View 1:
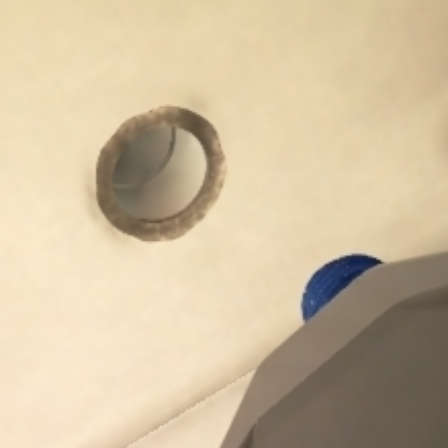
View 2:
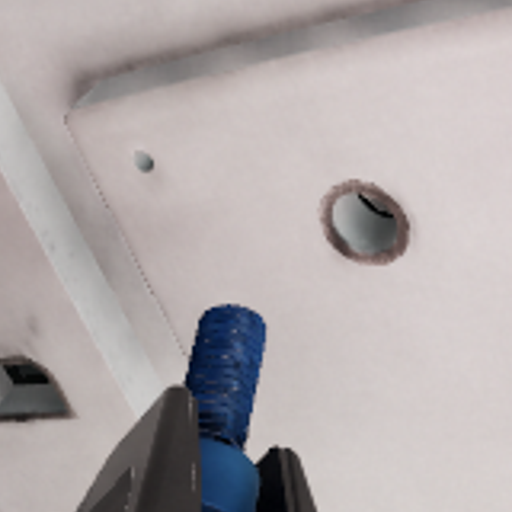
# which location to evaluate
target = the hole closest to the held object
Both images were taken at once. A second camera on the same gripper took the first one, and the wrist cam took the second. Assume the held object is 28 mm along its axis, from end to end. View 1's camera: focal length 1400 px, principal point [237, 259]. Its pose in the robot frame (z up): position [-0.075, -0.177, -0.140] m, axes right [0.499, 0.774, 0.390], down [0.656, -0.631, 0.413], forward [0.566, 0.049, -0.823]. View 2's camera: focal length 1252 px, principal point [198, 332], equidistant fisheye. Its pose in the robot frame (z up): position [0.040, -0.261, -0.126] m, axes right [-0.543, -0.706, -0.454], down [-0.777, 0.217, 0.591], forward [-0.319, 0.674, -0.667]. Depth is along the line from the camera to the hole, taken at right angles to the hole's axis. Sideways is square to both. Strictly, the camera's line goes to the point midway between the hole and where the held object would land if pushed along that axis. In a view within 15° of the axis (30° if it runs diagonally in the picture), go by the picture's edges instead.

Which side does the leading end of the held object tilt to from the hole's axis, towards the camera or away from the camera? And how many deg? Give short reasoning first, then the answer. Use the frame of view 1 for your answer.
Leading end at [351, 301]
10 mm back along its center line: [380, 346]
If it were straight, that would be at [415, 362]
The difference has a component of 31.5 px towards the camera
At about 10.58 px/mm, that's 31.5 / 10.58 = 3.0 mm
Its back end leans asin(3.0 / 10) = 17° that way, so its leading end points away from the camera
So: Away, 17°

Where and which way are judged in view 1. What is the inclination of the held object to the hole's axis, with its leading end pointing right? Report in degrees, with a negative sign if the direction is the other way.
6

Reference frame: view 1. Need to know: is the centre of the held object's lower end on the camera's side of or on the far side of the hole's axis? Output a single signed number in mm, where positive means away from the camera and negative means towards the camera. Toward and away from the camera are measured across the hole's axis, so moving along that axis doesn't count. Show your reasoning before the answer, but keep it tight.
View 1: leading end at [351, 301], hole at [161, 175]
View 2: leading end at [233, 326], hole at [364, 224]
Let g be the gap along the axis, d the offset away from view 1's camera, and s the offset to the right in view 1
s ≈ 3.8 mm
In view 1 it looks 17.1 mm out along the axis: 0.5 g + 0.87 d - 0.03 s = 17.1
In view 2 it looks 18.2 mm out along the axis: 0.64 g - 0.3 d + 0.71 s = 18.2
Solving: g = 26.4 mm, d = 4.6 mm
So: 4.6
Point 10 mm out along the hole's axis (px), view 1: [201, 218]
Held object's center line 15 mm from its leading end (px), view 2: [210, 431]
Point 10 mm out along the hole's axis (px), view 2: [334, 267]
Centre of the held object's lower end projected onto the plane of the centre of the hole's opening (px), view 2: [321, 207]
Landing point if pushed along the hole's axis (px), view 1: [221, 176]

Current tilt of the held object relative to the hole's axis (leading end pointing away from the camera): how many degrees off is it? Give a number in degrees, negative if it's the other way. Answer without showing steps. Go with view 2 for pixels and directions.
-1

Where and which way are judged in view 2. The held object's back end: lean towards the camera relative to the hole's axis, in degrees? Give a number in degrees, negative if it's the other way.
-1
